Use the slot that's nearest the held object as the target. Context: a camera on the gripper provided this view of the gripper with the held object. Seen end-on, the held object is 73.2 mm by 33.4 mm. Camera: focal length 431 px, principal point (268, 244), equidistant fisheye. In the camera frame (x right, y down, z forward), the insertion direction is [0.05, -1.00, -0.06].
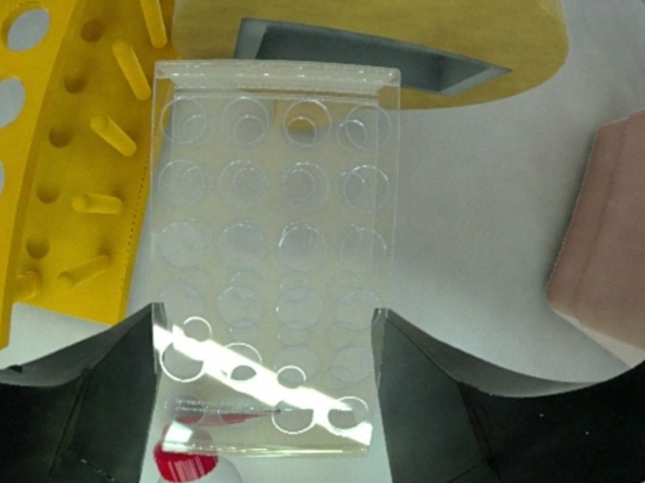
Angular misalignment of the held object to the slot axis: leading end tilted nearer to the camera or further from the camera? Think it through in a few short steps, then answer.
If it were straight, the held object would be seen about 71° from end-on
It's seen about 76° from end-on
Its back end leans 76 - 71 = 5° further from the camera, so its leading end points nearer to the camera
=> Nearer

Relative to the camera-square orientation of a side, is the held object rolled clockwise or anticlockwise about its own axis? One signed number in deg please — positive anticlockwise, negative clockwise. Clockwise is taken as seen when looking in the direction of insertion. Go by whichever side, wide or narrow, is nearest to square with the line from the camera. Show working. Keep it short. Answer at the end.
Across its leading end, its midline runs from (167, 73) to (386, 80)
Square to the camera, that would run from (167, 73) to (386, 80)
So it's rolled about 0°
=> 0

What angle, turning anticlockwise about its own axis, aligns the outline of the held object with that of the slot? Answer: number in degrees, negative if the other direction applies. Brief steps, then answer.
Across its leading end, its midline runs from (167, 73) to (386, 80)
Matched to the slot, that would run from (164, 69) to (381, 83)
So it's rolled about 9° anticlockwise
=> -9
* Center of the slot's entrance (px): (370, 61)
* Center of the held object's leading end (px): (277, 73)
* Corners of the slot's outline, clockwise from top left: (267, 24), (491, 67), (440, 92), (252, 64)
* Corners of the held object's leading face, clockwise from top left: (154, 60), (400, 68), (375, 89), (178, 83)
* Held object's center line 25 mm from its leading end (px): (274, 147)
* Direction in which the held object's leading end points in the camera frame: [0.03, -0.99, -0.16]
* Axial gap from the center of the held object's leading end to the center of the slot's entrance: 5.9 mm
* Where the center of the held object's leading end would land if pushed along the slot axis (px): (278, 56)
